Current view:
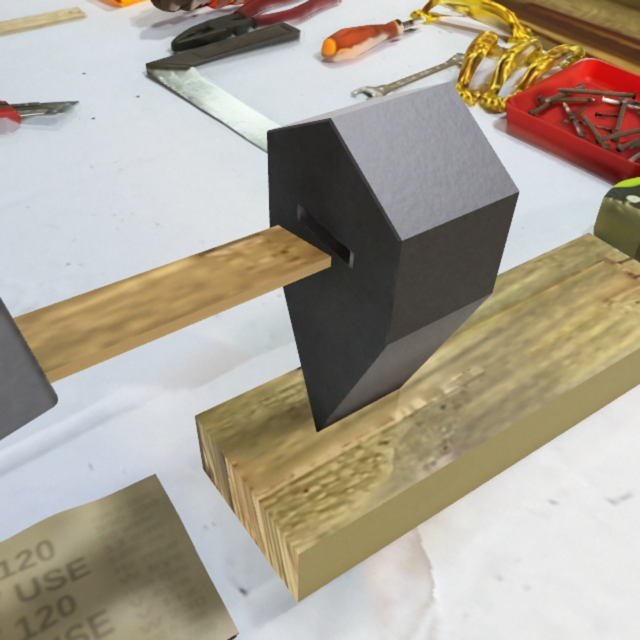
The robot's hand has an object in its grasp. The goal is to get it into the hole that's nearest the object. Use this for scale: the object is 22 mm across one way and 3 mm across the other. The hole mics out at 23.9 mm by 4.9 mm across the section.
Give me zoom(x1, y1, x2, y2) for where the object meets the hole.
zoom(50, 80, 420, 450)
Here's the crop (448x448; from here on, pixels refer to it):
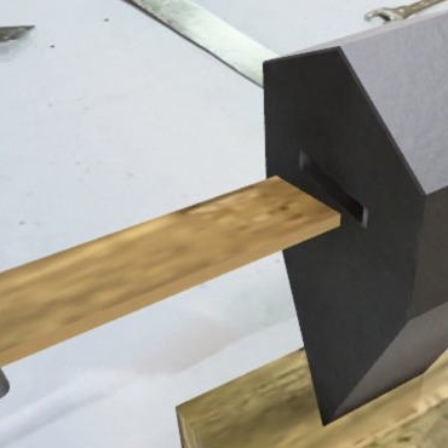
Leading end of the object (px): [307, 200]
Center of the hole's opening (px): [331, 188]
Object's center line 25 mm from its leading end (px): [216, 234]
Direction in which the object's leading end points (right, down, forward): [0.74, -0.35, 0.57]

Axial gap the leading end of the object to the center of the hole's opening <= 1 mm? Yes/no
No
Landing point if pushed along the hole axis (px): [329, 191]
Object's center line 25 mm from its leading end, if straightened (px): [208, 238]

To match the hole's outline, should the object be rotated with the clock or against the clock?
with

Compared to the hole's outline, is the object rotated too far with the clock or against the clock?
against

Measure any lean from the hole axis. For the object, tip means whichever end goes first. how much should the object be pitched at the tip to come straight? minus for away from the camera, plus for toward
+10.1°

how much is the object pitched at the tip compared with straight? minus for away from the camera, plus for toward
-10.1°

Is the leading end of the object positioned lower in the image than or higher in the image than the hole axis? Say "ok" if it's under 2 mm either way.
ok

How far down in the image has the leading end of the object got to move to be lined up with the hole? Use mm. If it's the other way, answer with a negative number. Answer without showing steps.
-0.5

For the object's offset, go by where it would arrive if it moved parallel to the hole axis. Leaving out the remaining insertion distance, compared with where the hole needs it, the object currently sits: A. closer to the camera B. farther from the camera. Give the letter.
B

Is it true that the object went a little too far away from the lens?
Yes
